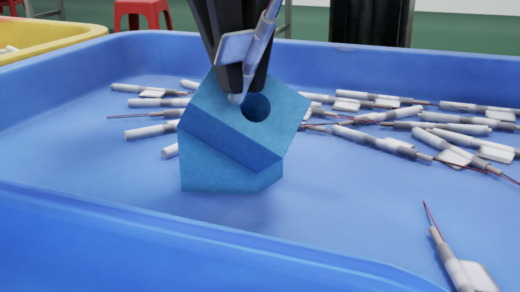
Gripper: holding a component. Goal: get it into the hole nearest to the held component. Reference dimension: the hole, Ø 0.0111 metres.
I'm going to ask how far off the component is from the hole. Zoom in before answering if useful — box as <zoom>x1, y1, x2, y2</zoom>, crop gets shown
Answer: <zoom>170, 30, 300, 160</zoom>
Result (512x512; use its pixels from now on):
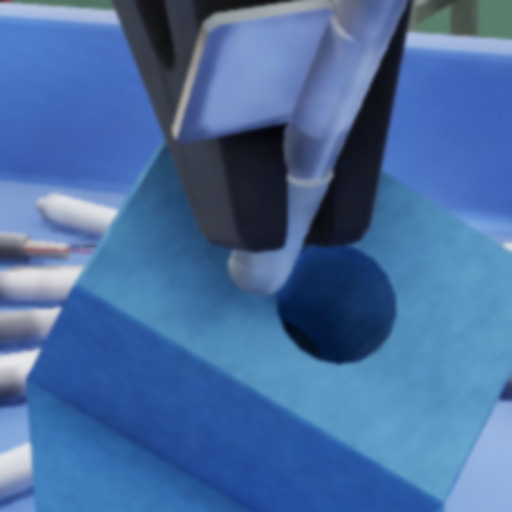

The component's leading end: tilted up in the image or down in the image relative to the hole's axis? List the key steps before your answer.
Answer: Leading end at (257, 269)
30 mm back along its center line: (332, 91)
If it were straight, that would be at (356, 143)
The difference has a component of 51.4 px up in the image
At about 12.93 px/mm, that's 51.4 / 12.93 = 4.0 mm
Its tail end leans asin(4.0 / 30) = 8° that way, so its leading end points down in the image
Final answer: Down

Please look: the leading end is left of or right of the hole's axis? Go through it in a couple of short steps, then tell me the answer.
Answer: Leading end at (257, 269), hole at (337, 303)
Gap along the axis ≈ 3.3 mm
Pushed straight in, it lands at (249, 281)
Its miss has a component of 88.4 px left
Scale that way ≈ 11.03 px/mm
Offset = 88.4 / 11.03 = 8.0 mm
Final answer: Left

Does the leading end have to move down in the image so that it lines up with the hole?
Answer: Yes

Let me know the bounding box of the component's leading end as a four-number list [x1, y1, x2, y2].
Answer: [228, 242, 287, 296]

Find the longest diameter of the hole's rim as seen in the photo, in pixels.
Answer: 124 px

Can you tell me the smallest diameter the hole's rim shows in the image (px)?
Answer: 114 px

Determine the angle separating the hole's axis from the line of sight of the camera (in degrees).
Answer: 23°

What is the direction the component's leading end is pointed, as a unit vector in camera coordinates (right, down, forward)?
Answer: [-0.22, 0.35, 0.91]

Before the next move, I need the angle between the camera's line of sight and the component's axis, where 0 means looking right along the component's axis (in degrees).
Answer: 28°
